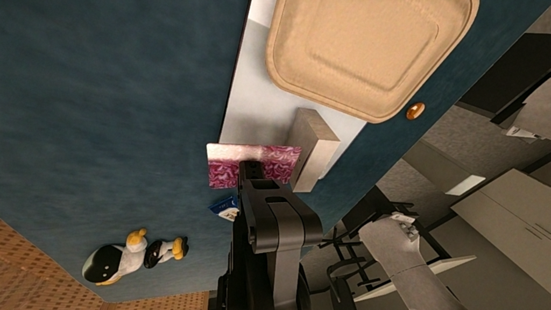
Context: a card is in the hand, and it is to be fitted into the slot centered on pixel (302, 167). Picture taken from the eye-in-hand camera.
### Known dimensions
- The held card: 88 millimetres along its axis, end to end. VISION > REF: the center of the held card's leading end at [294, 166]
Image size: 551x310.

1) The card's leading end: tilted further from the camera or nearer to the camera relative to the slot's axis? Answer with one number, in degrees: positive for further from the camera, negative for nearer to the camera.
0

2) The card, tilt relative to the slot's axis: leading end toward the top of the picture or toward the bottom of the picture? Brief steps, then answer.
Leading end at [294, 166]
50 mm back along its center line: [248, 167]
If it were straight, that would be at [248, 165]
The difference has a component of 1.9 px toward the bottom of the picture
At about 1.0 px/mm, that's 1.9 / 1.0 = 1.9 mm
Its rear end leans asin(1.9 / 50) = 2° that way, so its leading end points toward the top of the picture
So: Up
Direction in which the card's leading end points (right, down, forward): [0.96, 0.02, 0.29]
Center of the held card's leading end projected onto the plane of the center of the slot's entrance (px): [310, 167]
